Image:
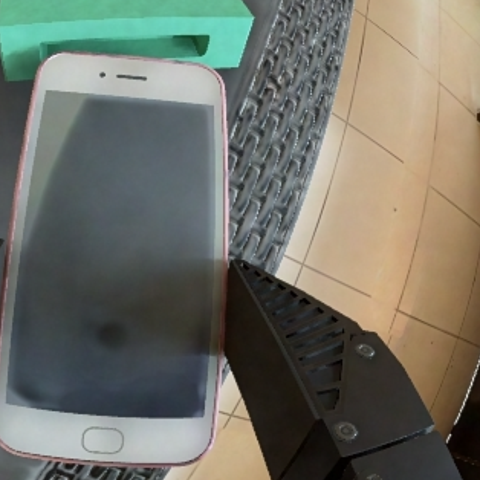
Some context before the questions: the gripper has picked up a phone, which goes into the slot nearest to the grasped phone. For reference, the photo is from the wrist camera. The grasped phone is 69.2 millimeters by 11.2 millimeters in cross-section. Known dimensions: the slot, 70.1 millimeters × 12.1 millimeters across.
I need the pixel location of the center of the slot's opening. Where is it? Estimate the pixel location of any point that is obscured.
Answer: (127, 48)
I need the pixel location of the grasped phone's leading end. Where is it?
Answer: (132, 61)
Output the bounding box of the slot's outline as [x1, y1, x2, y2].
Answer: [38, 34, 211, 66]
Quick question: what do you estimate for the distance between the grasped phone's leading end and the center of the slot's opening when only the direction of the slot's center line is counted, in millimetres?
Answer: 11.2 mm
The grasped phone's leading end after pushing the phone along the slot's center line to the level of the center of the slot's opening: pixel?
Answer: (127, 44)
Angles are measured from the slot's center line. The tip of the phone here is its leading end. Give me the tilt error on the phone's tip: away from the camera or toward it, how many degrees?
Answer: Toward the camera, 13°
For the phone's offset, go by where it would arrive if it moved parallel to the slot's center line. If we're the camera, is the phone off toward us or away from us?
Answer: toward us
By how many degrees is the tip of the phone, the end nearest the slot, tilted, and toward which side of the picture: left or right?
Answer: 17° to the right
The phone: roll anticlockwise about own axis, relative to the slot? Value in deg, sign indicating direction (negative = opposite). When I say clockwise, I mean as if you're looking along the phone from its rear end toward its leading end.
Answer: +1
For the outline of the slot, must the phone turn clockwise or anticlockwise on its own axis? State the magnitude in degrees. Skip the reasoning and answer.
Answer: clockwise, 1°
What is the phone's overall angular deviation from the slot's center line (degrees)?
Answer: 21°
